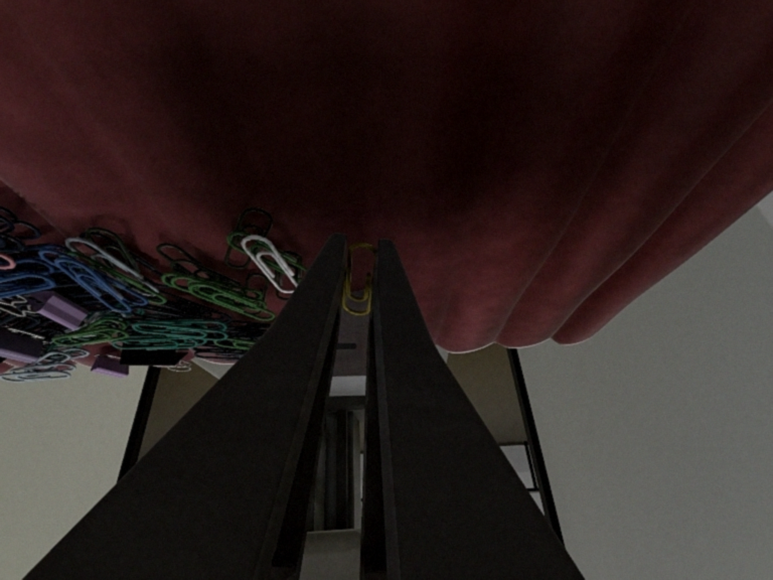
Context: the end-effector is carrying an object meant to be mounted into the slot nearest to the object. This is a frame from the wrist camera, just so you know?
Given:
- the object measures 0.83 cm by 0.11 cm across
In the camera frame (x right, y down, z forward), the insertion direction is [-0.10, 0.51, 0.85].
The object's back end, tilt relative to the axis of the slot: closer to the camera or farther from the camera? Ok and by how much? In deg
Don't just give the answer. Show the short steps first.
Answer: If it were straight, the object would be seen about 27° from end-on
It's seen about 32° from end-on
Its back end leans 32 - 27 = 5° farther from the camera, so its leading end points closer to the camera
=> farther, 5 degrees

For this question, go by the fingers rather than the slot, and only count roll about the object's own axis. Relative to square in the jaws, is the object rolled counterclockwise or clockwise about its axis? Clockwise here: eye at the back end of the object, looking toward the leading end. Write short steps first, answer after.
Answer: Across its leading end, its midline runs from (345, 311) to (365, 316)
Square in the fingers, that would run from (345, 312) to (365, 314)
So it's rolled about 10° clockwise
=> clockwise

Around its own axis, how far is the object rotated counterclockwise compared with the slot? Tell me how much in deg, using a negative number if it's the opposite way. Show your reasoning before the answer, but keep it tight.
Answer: Across its leading end, its midline runs from (345, 311) to (365, 316)
Matched to the slot, that would run from (345, 313) to (365, 313)
So it's rolled about 16° clockwise
=> -16

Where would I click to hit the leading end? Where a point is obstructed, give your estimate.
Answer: (355, 313)

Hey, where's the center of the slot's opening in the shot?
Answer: (342, 346)

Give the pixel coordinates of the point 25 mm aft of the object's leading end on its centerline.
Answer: (360, 256)

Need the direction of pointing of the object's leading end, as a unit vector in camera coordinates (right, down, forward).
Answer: [-0.12, 0.57, 0.81]

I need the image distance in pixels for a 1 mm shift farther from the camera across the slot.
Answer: 2.8

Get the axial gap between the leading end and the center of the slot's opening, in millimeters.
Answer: 23.7 mm

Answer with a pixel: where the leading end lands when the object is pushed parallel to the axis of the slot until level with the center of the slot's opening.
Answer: (353, 346)

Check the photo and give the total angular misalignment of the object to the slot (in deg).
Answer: 4 degrees
